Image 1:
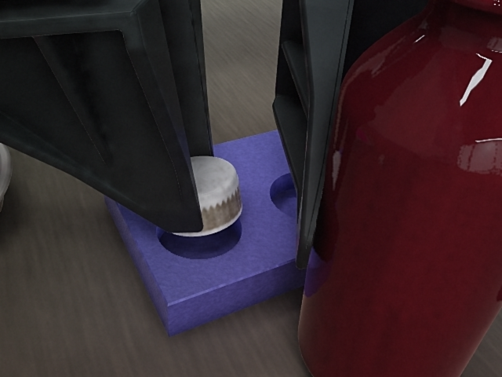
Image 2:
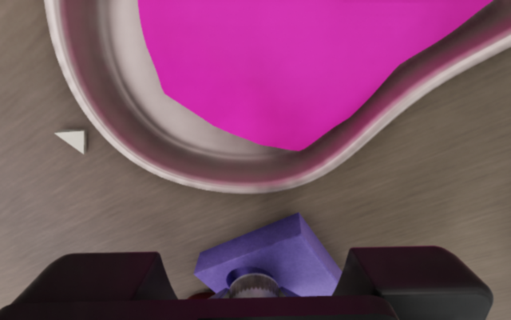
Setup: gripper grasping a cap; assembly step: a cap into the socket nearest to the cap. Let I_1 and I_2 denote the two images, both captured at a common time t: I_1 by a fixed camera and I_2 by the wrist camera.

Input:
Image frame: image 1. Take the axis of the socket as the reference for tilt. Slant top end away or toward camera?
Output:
toward

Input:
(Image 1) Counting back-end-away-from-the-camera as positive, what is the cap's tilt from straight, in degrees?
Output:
7 degrees

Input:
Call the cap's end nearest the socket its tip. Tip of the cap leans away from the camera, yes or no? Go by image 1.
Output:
No

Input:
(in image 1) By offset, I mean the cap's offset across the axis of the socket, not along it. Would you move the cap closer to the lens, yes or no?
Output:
Yes

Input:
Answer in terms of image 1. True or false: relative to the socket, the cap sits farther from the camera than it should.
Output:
True

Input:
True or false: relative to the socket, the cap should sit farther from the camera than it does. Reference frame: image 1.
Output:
False

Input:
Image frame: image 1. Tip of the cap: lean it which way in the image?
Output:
Left
